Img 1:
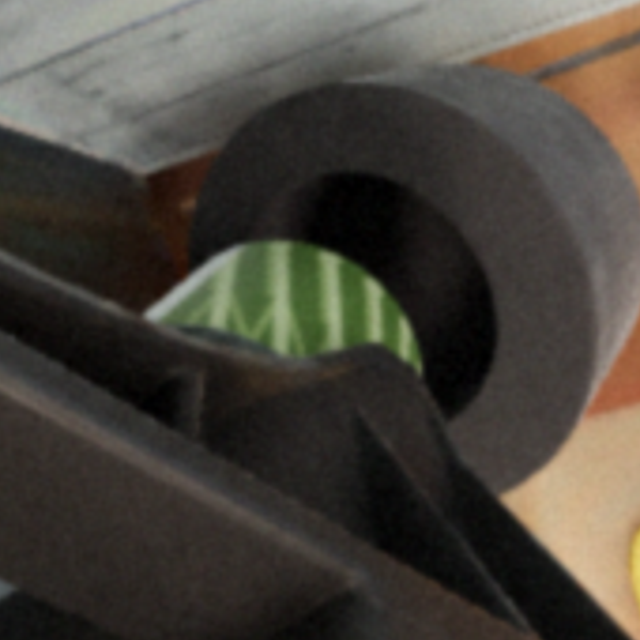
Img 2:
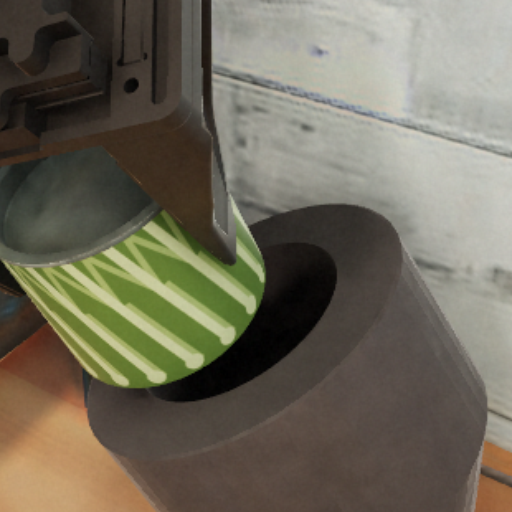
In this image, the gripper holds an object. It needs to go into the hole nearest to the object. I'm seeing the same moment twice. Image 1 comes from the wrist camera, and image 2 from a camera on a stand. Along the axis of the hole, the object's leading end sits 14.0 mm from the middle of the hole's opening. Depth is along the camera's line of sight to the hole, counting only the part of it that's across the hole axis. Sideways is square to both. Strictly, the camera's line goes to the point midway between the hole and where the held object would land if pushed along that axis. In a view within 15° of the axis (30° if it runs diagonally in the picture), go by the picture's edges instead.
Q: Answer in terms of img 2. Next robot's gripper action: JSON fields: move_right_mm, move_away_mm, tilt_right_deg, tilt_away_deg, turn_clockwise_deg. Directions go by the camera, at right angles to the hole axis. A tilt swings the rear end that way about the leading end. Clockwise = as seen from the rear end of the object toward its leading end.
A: {"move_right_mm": 14.3, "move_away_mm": -9.2, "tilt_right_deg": -3, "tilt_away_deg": 16, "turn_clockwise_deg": 0}
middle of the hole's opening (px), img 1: (355, 309)
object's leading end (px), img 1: (287, 365)
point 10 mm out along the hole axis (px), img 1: (335, 323)
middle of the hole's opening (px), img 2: (235, 317)
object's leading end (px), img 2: (166, 300)
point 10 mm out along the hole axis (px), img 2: (218, 293)
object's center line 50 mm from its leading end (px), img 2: (95, 187)
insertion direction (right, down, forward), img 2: [0.53, 0.78, 0.34]
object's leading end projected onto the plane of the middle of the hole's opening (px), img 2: (189, 332)
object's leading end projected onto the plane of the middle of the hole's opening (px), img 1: (316, 345)
